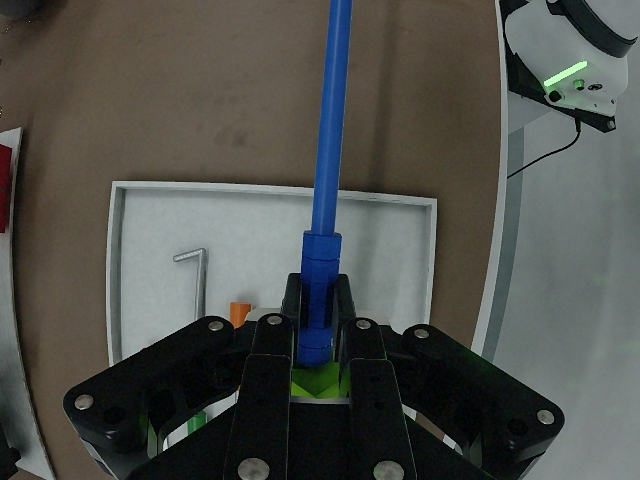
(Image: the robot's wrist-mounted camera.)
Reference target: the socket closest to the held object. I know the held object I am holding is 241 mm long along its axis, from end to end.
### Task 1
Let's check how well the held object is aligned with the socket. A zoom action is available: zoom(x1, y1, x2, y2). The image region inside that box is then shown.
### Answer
zoom(240, 240, 390, 390)
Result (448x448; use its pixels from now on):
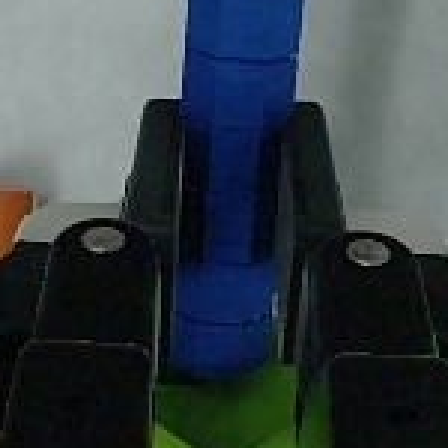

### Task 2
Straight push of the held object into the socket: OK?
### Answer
Not yet. Swing the held object's back end 4° towards the camera, pivoting on its leading end. Move the held object 5.9 mm left and 1.8 mm away from the camera. Then slide it straight in.
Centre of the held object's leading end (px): (215, 353)
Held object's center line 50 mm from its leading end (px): (240, 47)
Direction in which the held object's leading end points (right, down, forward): [-0.08, 0.98, 0.17]
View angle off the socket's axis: 56°
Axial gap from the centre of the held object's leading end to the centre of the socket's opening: 1.3 mm
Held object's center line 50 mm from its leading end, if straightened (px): (234, 53)
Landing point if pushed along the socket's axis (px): (214, 360)
